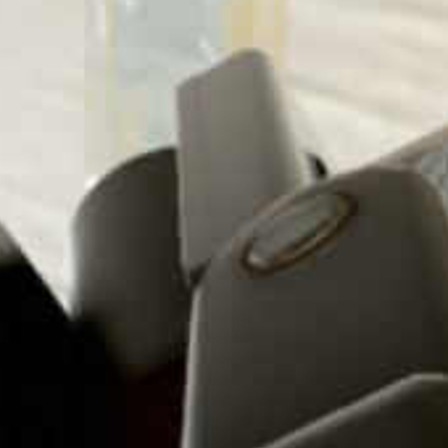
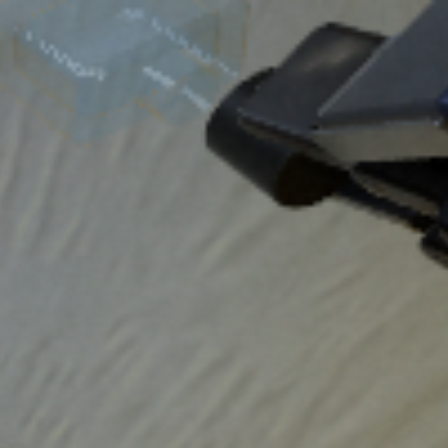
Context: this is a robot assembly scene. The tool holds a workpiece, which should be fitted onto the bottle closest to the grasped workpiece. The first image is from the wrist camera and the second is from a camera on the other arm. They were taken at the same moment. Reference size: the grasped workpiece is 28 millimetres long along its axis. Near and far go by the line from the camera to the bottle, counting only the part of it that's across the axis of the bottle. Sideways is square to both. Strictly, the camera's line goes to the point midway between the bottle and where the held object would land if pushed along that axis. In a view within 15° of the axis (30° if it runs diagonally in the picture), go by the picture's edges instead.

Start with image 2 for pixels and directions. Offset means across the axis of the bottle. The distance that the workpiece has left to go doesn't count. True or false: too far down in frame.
False
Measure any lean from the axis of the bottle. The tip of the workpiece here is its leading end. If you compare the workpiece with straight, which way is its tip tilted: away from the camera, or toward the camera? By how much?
Toward the camera, 2 degrees
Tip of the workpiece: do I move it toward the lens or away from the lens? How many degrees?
Away from the lens, 2°
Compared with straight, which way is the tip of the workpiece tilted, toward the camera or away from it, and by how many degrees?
Toward the camera, 2°
